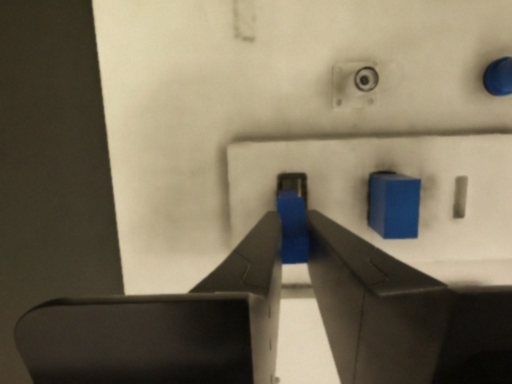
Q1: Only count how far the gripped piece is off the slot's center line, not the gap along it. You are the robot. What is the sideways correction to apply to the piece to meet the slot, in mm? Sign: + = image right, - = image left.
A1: +2.0 mm
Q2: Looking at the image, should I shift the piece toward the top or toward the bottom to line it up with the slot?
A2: Shift it toward the top of the image.
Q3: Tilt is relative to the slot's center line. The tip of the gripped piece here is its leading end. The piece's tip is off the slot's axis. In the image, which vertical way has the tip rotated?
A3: Up
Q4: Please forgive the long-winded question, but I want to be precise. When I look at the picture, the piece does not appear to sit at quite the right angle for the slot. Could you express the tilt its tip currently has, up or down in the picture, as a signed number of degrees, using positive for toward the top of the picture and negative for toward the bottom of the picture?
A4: +14°
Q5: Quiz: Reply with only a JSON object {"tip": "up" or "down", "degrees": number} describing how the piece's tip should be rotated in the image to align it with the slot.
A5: {"tip": "down", "degrees": 14}
